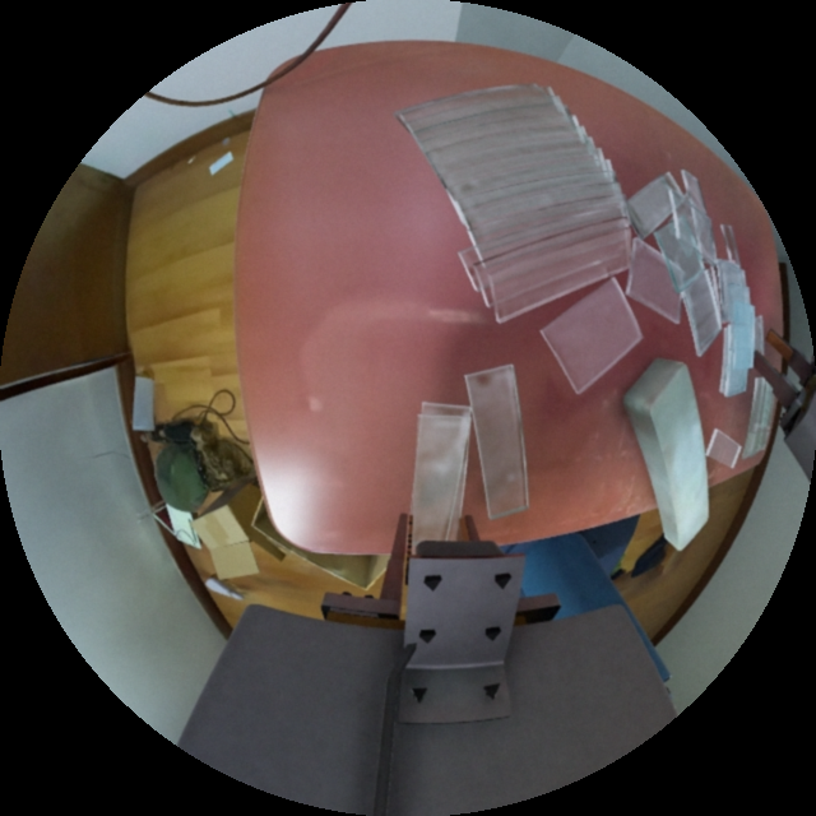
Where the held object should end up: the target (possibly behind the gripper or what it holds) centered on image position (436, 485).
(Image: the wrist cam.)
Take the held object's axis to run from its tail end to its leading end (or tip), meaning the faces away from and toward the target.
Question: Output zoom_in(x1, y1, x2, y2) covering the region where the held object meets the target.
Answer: zoom_in(340, 380, 580, 620)
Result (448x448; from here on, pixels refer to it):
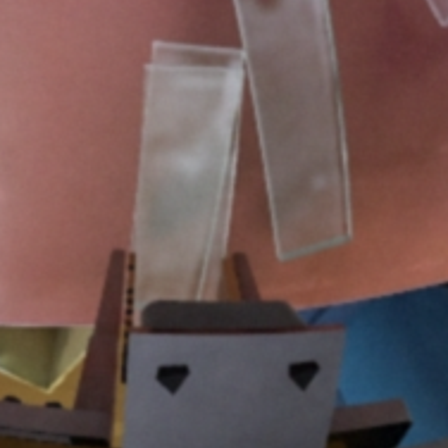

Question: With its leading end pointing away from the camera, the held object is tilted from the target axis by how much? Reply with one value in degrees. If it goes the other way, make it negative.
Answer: 7

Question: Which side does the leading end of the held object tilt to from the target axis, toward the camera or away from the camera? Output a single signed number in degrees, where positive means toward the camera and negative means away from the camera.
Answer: -7

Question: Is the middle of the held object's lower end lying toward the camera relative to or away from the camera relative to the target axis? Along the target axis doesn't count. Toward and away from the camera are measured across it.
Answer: away

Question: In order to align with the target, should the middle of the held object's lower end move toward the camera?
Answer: yes

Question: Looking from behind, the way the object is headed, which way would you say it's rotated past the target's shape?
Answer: Counterclockwise.

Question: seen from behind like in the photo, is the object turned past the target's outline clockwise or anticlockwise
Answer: anticlockwise

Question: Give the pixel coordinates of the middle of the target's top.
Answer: [179, 197]

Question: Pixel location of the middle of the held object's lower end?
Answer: [181, 224]

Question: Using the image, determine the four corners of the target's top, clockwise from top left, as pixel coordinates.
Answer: [153, 42], [246, 51], [198, 311], [122, 308]

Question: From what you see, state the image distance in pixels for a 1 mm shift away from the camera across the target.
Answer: 2.8

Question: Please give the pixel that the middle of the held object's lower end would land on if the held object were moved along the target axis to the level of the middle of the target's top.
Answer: [179, 209]
